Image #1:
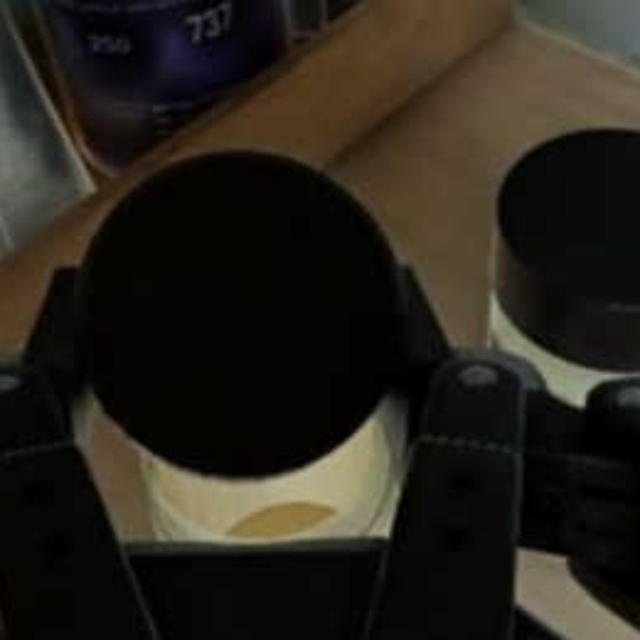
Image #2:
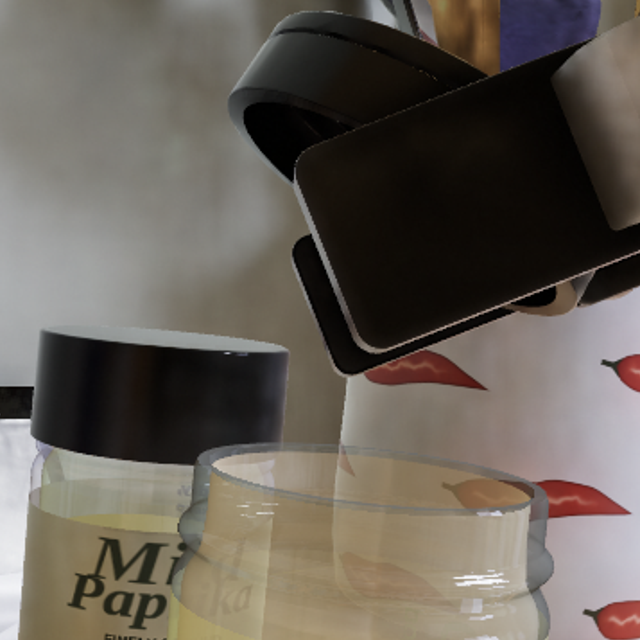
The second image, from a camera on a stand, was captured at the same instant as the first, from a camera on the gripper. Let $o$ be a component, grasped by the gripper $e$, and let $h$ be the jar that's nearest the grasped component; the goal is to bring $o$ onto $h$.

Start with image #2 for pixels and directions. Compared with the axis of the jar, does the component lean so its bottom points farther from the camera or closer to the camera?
closer

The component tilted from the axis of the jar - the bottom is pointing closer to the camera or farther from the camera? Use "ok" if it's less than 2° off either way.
closer

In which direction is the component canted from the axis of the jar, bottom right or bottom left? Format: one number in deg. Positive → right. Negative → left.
-25

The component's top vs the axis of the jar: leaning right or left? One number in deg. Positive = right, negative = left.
25

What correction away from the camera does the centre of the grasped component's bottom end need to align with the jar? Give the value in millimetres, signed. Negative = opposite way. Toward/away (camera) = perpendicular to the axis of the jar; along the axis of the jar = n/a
0.1

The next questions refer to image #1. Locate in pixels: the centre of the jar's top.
(262, 430)

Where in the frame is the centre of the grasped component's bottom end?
(238, 319)

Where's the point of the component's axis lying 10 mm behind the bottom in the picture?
(241, 307)

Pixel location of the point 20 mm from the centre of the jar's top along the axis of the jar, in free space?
(248, 368)

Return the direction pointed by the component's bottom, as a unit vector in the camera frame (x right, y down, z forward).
[-0.08, 0.30, 0.95]

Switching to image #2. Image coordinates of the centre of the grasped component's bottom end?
(395, 210)

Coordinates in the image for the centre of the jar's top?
(369, 471)

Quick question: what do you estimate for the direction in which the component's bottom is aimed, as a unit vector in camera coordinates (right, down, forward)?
[-0.53, 0.85, -0.06]

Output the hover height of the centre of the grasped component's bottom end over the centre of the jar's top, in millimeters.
33.3 mm

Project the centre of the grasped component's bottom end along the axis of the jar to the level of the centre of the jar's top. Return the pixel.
(368, 471)

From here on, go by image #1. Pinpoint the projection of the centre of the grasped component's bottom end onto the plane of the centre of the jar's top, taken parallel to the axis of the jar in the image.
(261, 429)
